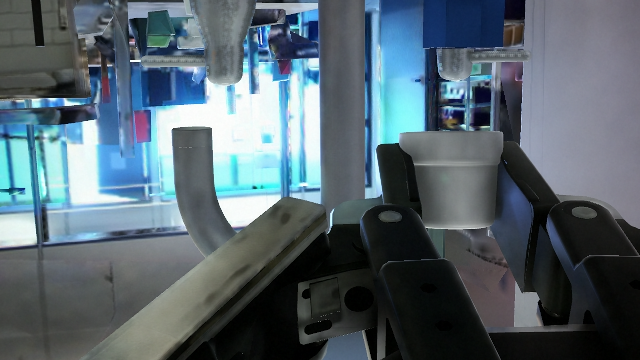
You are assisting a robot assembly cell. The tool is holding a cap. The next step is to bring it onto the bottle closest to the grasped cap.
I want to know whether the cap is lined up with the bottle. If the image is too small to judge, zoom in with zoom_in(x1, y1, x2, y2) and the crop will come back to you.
zoom_in(310, 0, 600, 290)
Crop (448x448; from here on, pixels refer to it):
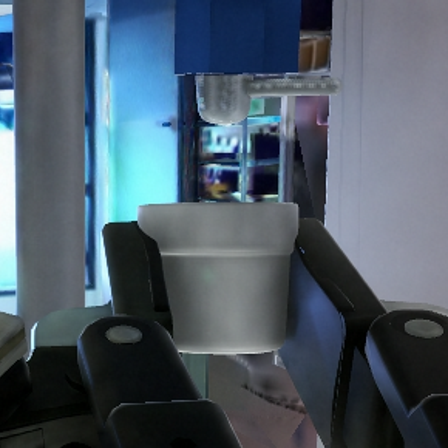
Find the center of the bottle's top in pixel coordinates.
(235, 74)
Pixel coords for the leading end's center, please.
(216, 204)
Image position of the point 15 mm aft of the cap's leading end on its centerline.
(216, 298)
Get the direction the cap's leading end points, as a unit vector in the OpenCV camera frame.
[0.00, -1.00, -0.03]
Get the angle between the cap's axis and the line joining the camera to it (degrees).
87.9
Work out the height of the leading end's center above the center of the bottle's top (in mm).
20.5
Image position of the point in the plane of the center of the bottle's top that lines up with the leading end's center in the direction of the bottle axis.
(218, 74)
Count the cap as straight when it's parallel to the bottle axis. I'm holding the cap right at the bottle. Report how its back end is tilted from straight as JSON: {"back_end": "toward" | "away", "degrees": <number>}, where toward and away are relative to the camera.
{"back_end": "toward", "degrees": 7.7}
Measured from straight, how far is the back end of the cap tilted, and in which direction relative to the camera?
7.7°, toward the camera
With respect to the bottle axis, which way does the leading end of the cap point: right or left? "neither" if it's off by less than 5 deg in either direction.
neither
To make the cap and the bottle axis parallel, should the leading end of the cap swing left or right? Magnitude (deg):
0.9 deg right
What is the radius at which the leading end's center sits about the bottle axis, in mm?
3.4
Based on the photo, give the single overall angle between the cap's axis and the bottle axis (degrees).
7.8
